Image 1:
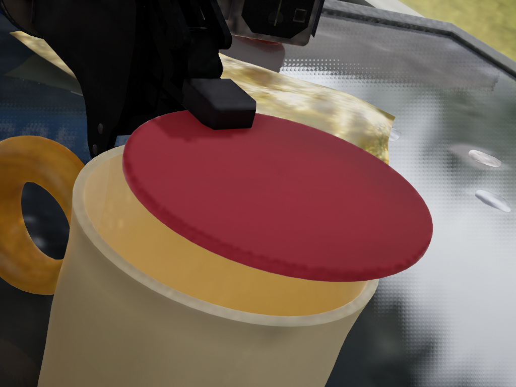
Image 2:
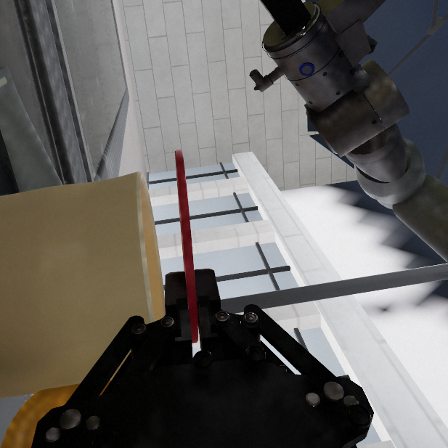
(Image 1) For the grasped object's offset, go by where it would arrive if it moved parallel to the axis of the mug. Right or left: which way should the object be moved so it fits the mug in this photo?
left
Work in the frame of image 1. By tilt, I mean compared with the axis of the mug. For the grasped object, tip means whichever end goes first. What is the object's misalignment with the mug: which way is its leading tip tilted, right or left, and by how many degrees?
Right, 3 degrees
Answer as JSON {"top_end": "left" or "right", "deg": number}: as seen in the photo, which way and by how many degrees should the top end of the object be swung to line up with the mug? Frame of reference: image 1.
{"top_end": "right", "deg": 3}
